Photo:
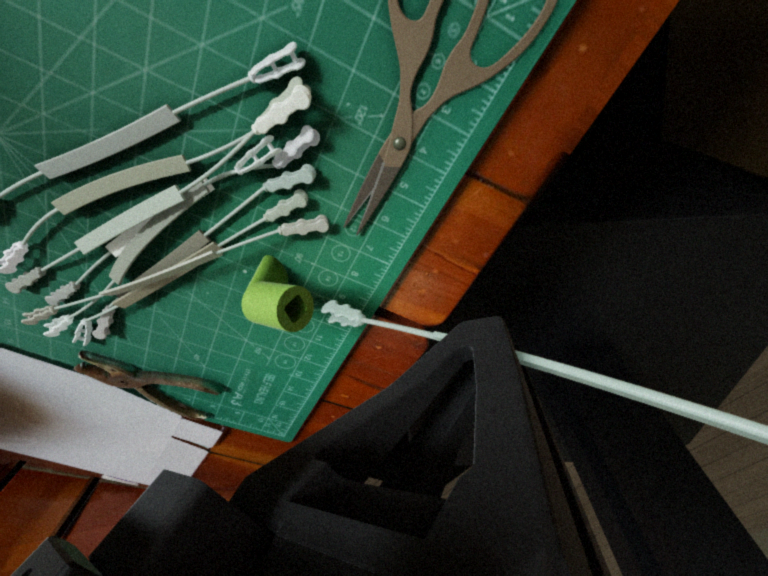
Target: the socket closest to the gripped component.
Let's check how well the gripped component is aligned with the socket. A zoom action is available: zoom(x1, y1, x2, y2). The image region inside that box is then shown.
zoom(250, 250, 380, 380)
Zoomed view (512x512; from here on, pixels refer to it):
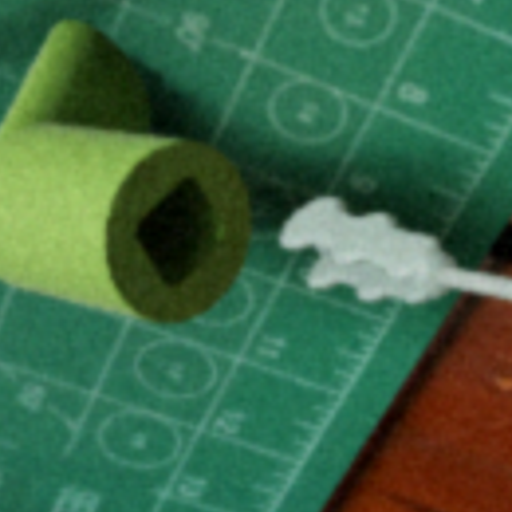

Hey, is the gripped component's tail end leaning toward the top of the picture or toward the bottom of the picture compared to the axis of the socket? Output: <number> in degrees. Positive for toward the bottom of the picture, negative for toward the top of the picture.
+5

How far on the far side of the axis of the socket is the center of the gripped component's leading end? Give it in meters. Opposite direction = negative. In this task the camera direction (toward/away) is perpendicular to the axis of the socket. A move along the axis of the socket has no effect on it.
+0.0003

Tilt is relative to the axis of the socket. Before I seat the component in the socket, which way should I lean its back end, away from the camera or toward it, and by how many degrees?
Away from the camera, by 11 degrees.

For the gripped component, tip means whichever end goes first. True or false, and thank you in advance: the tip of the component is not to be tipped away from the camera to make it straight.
True

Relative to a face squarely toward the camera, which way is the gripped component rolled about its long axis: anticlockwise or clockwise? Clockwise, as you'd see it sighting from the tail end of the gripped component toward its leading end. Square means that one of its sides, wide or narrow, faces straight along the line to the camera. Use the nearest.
Clockwise
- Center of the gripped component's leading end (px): [310, 238]
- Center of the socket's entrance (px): [181, 232]
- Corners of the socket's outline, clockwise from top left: [130, 229], [191, 171], [229, 235], [171, 293]
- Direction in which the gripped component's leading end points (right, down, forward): [-0.65, -0.13, 0.75]
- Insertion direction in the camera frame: [-0.79, -0.09, 0.61]
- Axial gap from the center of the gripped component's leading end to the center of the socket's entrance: 0.0276 m
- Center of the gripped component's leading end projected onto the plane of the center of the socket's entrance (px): [186, 216]
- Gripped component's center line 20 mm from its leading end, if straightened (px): [413, 257]
